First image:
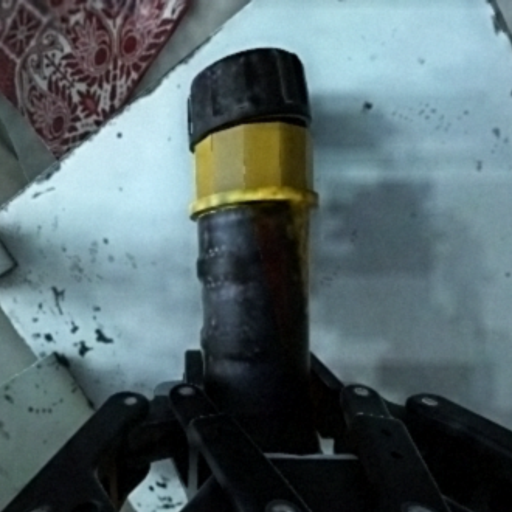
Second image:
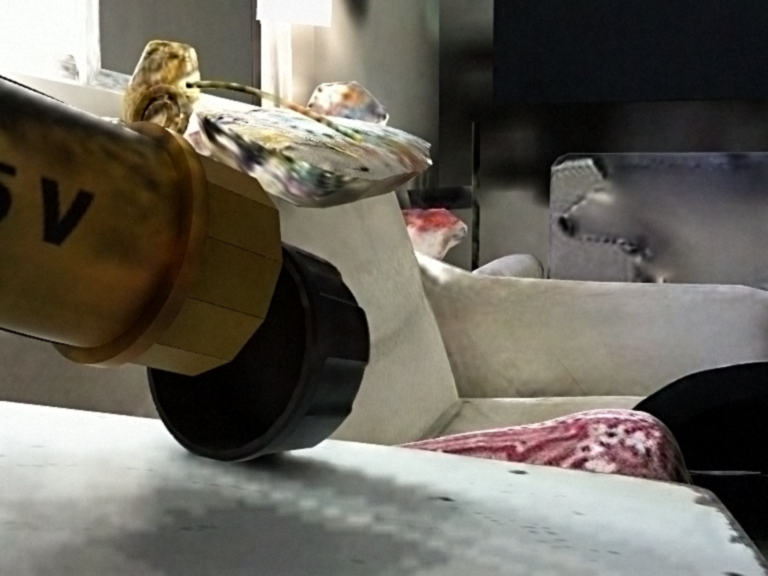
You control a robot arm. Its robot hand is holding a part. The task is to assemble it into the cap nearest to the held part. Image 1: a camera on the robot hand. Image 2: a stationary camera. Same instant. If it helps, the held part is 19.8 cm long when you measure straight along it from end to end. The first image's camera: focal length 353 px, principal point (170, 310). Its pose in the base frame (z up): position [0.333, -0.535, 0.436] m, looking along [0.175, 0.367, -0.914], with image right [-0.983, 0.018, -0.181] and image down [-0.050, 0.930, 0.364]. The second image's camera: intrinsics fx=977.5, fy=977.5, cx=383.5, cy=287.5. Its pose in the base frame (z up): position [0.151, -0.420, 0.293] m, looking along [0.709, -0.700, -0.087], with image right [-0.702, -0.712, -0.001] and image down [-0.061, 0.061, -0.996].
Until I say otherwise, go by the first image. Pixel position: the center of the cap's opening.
(248, 139)
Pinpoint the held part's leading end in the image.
(250, 148)
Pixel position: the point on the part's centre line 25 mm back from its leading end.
(252, 212)
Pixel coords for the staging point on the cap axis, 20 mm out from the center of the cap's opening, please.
(253, 186)
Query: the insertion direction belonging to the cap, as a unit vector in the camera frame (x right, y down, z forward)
[-0.15, -0.98, -0.13]
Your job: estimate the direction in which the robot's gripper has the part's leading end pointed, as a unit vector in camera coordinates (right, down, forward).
[-0.04, -1.00, -0.07]
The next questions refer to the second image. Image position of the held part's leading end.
(208, 271)
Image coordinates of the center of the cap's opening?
(223, 343)
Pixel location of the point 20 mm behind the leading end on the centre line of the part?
(133, 248)
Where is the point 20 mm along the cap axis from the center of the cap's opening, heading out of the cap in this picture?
(156, 334)
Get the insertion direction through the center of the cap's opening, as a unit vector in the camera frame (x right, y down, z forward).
[0.57, 0.14, 0.81]
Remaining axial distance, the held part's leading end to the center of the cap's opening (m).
0.008 m
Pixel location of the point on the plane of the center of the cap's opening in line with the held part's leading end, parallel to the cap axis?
(232, 277)
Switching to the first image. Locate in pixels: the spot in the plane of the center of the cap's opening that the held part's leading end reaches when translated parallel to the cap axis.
(248, 128)
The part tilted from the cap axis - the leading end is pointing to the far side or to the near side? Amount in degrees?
5.3° to the far side
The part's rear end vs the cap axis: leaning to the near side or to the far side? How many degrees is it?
5.3° to the near side
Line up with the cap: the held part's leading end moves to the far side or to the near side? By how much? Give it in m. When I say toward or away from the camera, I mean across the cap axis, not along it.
0.015 m to the far side
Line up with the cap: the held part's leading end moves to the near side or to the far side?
far side
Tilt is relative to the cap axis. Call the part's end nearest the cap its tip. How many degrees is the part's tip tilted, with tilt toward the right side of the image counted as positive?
5.0°
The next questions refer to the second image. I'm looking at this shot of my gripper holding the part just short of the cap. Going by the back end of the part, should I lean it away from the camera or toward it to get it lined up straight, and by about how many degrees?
Toward the camera, 5.5°
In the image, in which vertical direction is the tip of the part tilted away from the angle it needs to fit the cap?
Down
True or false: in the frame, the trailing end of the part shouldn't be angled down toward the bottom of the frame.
False
